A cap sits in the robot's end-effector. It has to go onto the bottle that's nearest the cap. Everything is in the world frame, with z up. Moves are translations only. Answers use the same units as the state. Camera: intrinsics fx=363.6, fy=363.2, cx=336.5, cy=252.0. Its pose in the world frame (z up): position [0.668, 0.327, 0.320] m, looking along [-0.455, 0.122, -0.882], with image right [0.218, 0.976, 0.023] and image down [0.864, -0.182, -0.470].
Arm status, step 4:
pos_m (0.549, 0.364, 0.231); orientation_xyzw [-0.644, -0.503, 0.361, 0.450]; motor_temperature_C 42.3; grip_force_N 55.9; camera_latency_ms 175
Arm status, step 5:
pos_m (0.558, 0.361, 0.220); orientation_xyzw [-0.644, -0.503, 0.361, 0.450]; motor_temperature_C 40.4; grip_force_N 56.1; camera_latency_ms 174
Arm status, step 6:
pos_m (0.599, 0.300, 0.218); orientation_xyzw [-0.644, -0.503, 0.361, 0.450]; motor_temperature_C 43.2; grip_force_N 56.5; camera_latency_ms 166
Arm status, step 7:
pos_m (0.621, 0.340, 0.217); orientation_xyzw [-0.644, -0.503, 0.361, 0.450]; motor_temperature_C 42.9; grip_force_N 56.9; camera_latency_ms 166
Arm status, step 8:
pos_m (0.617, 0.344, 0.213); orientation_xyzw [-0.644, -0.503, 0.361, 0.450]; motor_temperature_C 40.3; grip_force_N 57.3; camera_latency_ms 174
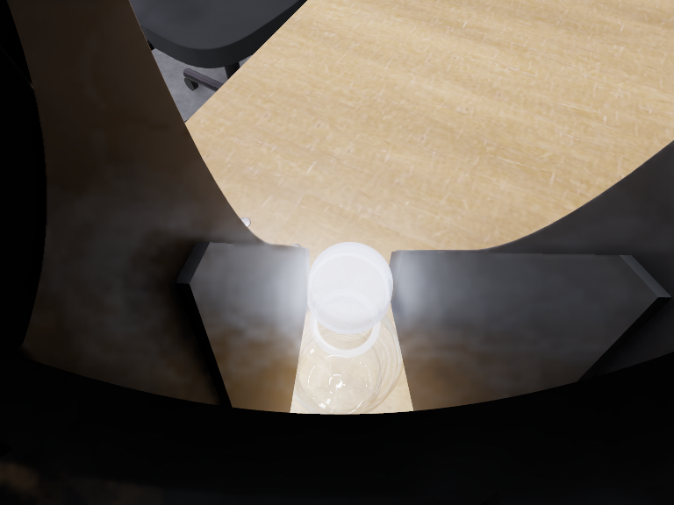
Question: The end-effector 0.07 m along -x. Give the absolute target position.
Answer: (0.547, 0.344, 0.213)
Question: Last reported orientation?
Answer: [-0.644, -0.503, 0.361, 0.450]
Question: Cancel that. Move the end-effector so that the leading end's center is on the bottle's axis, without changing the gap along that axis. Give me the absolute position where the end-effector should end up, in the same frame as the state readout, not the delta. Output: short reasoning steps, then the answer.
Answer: Now at (0.617, 0.344, 0.213)
Move by (0.000, 0.001, 0.000)
x: 0.617 + 0.000 = 0.617
y: 0.344 + 0.001 = 0.345
z: 0.213 + 0.000 = 0.213
So: (0.617, 0.345, 0.213)
